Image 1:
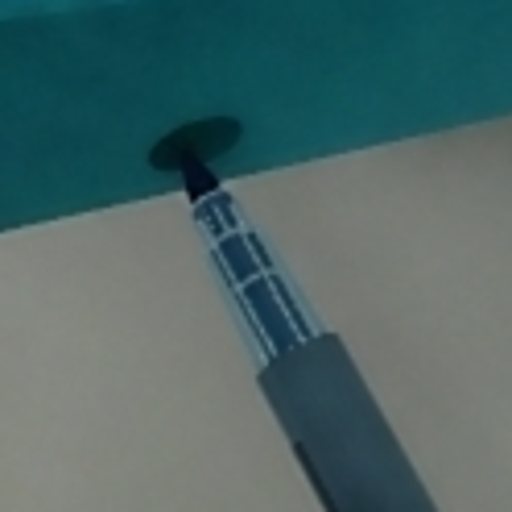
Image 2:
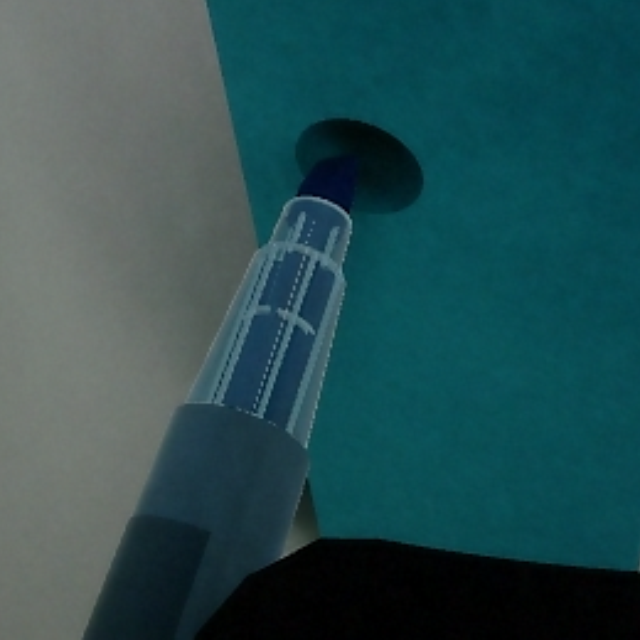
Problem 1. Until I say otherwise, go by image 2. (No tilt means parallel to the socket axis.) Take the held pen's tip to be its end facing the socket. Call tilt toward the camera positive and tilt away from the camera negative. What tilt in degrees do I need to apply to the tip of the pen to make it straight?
-6°

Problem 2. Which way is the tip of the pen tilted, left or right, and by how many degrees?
Left, 4 degrees

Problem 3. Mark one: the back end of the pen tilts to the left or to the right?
right

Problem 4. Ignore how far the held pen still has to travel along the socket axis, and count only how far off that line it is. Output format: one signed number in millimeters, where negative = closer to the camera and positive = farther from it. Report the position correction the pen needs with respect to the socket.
0.6

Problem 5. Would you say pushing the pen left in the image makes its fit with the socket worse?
Yes
